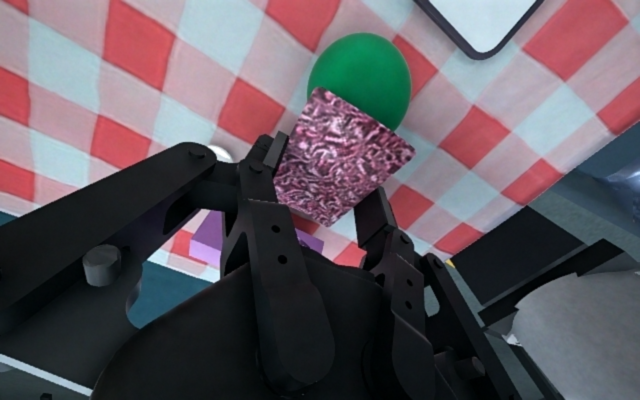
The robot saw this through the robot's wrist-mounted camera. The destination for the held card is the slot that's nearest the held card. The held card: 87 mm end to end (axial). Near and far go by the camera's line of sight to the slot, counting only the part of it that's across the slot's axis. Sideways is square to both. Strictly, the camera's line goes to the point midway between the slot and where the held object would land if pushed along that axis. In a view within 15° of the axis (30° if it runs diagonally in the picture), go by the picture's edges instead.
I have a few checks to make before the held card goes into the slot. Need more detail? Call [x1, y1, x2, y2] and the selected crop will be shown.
[190, 70, 380, 260]
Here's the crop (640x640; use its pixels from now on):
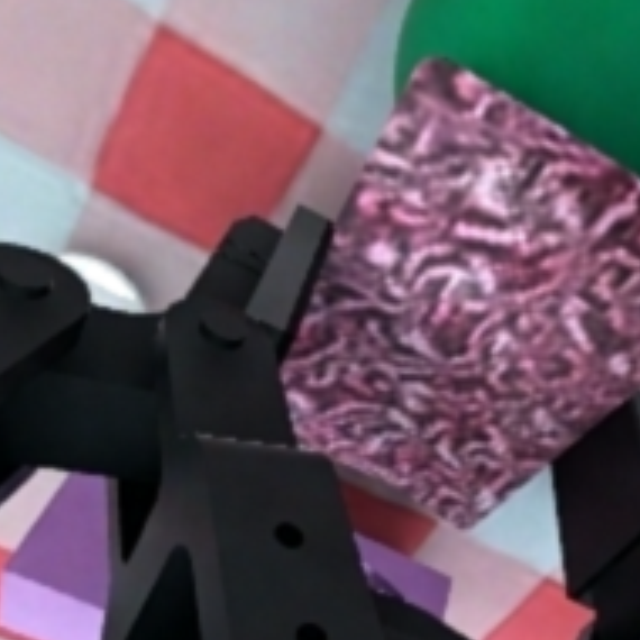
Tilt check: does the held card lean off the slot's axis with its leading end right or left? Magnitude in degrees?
1° left
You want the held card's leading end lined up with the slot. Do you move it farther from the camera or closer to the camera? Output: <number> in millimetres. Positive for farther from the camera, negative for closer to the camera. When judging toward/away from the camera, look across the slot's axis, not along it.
-3.8
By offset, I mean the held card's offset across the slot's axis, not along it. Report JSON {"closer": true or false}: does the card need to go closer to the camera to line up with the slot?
{"closer": true}
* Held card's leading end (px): (355, 473)
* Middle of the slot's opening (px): (300, 541)
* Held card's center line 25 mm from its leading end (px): (406, 411)
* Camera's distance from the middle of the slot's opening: 18.3 cm
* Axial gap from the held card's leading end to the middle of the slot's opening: 29.3 mm
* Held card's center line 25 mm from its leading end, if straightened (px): (403, 409)
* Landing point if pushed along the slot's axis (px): (310, 531)
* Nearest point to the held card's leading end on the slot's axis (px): (345, 483)
